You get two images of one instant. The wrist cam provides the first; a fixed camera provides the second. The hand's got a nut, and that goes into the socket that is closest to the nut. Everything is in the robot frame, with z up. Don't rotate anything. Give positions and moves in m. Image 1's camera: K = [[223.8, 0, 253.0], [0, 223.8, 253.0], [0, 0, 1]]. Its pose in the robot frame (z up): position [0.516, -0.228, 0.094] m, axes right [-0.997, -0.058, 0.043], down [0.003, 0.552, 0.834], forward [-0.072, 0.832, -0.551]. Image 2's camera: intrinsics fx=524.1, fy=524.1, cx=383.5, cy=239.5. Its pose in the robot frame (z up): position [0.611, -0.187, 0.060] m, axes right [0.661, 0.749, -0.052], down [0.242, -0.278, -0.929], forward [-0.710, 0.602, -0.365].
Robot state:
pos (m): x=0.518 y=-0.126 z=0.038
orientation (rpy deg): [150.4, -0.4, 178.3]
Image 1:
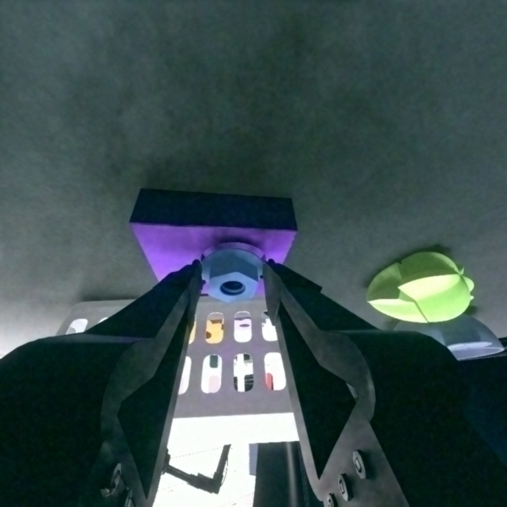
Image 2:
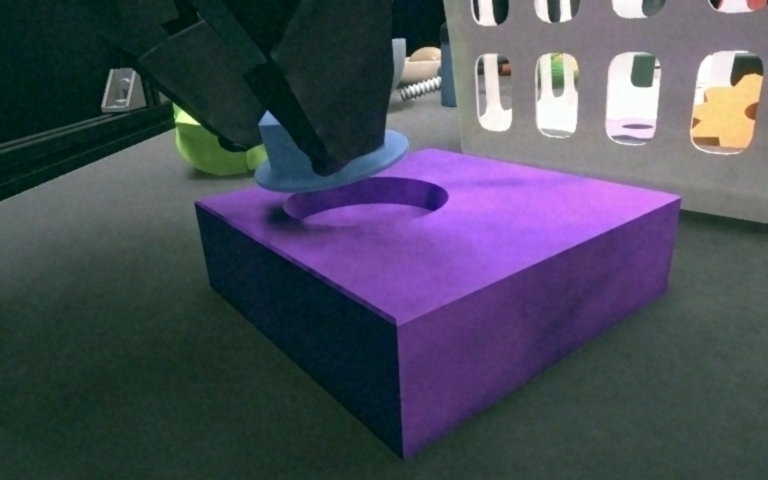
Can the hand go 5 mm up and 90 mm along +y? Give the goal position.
x=0.518 y=-0.036 z=0.043
